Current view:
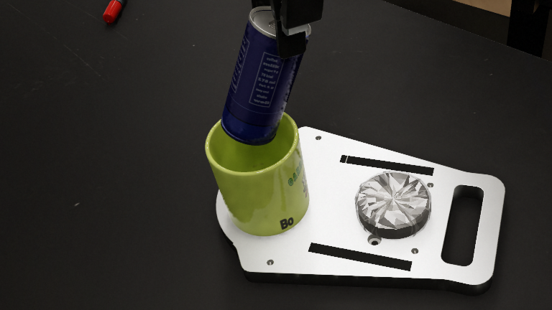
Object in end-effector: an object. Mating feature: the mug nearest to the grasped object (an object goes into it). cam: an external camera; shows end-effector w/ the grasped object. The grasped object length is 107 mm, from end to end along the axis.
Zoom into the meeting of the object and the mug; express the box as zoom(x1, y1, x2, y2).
zoom(100, 10, 340, 250)
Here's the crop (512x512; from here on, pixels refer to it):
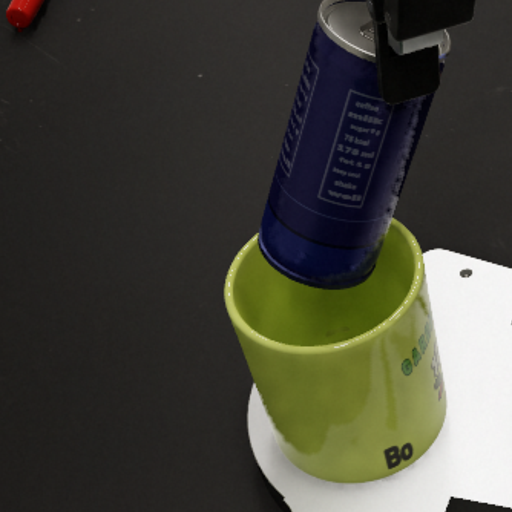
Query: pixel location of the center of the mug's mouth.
(322, 274)
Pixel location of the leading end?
(316, 251)
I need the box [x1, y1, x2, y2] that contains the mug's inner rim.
[232, 208, 415, 345]
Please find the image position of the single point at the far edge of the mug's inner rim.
(306, 212)
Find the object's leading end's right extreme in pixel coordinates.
(373, 256)
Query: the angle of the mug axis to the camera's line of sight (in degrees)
45
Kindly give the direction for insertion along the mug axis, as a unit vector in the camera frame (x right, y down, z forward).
[0.16, 0.66, 0.73]
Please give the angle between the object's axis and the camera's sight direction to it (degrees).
55
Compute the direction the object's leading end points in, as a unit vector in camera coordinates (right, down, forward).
[-0.26, 0.76, 0.60]
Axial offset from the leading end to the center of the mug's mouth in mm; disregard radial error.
14 mm
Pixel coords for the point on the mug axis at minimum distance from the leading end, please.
(316, 250)
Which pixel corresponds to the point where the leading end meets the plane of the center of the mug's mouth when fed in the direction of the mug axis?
(323, 275)
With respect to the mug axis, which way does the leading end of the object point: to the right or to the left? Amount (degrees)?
26 degrees left
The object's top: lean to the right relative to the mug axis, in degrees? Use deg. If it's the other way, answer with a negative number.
26
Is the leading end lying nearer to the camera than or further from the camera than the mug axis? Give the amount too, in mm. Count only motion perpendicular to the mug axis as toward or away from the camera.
1 mm nearer
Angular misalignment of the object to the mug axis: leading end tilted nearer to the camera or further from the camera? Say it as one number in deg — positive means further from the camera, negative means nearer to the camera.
-4
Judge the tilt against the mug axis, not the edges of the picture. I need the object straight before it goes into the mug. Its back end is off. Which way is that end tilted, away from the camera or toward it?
Away from the camera.
